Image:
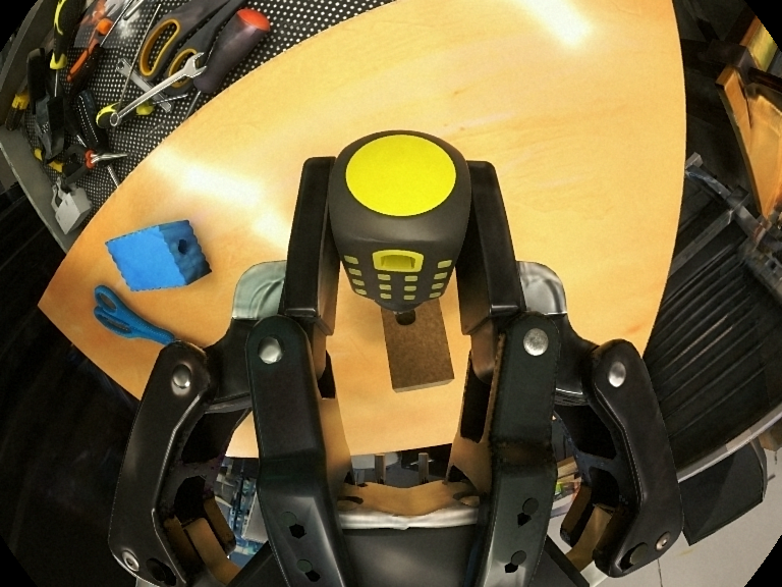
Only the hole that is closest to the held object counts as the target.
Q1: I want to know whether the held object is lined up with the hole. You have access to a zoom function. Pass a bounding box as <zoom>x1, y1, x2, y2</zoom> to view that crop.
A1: <zoom>330, 260, 440, 370</zoom>
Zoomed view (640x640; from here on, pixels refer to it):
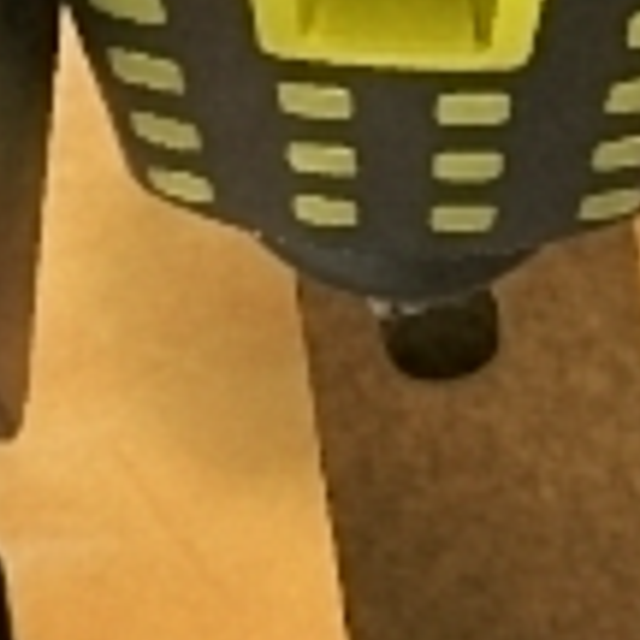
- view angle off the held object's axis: 16°
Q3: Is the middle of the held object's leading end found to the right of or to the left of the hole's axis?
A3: left
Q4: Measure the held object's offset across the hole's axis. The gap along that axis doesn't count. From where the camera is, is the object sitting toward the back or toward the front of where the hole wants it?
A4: front
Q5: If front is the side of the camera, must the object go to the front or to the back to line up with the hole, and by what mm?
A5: To the back, 6.1 mm.
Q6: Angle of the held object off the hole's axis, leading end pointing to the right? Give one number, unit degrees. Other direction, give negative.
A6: -3
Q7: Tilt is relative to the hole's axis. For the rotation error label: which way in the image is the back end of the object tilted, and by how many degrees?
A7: Right, 3°
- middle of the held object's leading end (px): (398, 302)
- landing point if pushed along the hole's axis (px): (412, 389)
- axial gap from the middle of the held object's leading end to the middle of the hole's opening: 26.7 mm
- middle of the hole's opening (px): (441, 323)
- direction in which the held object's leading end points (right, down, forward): [0.01, 0.33, 0.94]
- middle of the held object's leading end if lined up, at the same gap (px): (431, 226)
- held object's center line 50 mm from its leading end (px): (407, 51)
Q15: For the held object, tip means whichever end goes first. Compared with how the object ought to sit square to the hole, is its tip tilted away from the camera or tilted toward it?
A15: Away from the camera
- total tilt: 4°
